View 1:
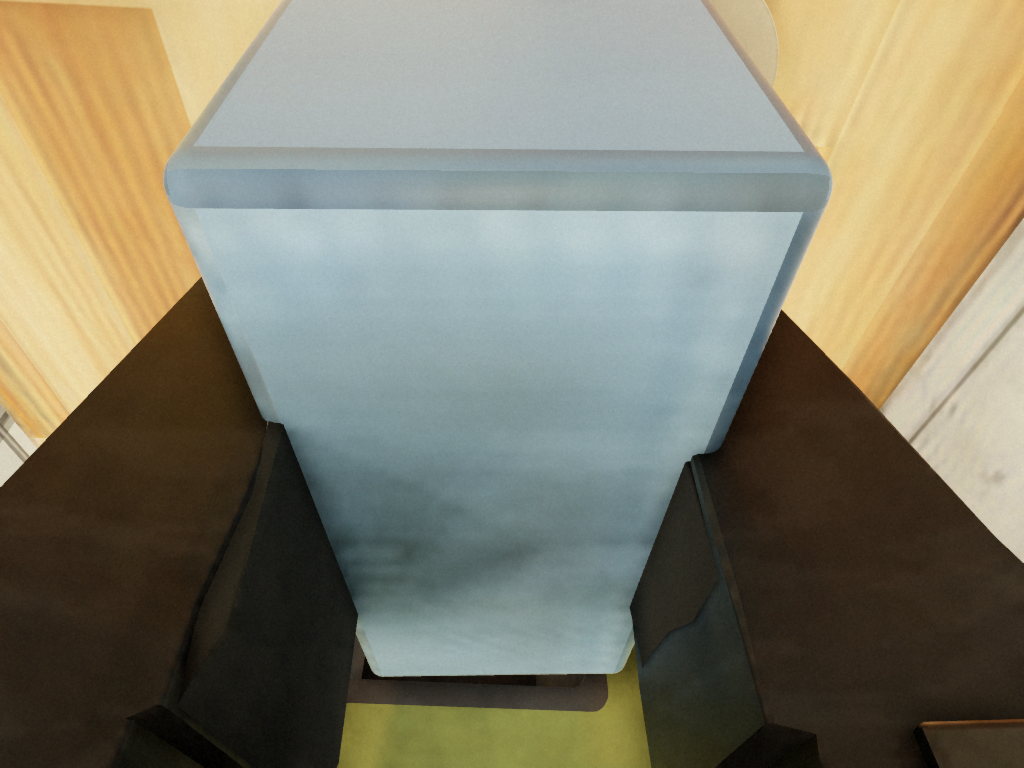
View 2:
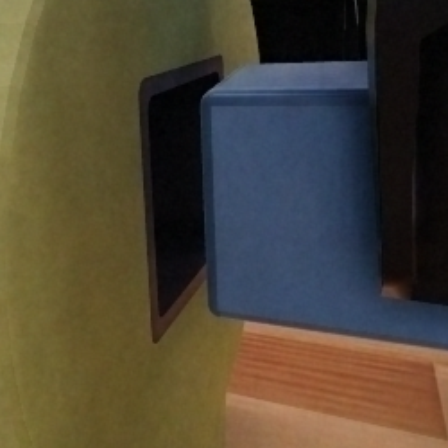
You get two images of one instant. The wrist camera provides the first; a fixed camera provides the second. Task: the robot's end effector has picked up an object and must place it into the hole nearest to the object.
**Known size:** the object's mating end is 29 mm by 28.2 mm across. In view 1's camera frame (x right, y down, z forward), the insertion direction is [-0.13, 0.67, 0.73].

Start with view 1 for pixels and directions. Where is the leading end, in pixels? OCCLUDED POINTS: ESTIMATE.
[498, 559]

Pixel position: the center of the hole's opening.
[468, 562]

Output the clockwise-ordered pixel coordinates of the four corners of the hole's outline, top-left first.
[372, 460], [570, 475], [587, 688], [333, 677]

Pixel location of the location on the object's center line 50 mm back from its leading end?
[503, 204]

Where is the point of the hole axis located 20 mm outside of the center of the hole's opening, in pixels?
[484, 479]

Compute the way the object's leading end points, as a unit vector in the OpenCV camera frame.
[-0.02, 0.68, 0.73]

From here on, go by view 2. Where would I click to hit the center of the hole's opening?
[192, 181]

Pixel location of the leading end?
[223, 175]

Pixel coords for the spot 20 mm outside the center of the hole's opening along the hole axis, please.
[333, 193]

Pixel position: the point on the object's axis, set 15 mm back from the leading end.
[338, 182]

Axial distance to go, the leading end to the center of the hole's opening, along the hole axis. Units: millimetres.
6 mm

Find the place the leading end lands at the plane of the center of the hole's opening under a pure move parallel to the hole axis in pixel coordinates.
[184, 172]

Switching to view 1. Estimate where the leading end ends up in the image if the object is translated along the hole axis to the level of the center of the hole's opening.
[492, 579]

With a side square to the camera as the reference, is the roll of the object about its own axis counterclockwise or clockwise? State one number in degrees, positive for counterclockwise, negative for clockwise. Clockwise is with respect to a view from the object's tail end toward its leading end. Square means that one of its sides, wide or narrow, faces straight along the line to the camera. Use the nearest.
1

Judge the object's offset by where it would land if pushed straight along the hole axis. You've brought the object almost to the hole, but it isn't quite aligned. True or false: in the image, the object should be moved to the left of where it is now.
True

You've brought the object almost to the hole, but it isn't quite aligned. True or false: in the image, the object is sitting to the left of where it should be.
False

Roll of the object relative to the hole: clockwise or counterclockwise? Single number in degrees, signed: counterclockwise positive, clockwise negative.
1

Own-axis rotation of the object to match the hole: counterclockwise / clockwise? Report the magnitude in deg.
clockwise, 1 degree

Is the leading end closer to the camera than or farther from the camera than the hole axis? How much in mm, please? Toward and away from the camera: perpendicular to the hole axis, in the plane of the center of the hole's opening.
closer, 2 mm

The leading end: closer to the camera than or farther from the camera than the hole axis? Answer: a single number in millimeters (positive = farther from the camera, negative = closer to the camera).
-2

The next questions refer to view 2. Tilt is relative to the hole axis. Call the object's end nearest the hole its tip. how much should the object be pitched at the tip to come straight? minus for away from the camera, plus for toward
-6°

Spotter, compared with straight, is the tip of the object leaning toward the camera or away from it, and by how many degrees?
Toward the camera, 6°

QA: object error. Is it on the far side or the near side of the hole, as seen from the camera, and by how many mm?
Near side, 4 mm

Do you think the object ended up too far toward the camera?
Yes
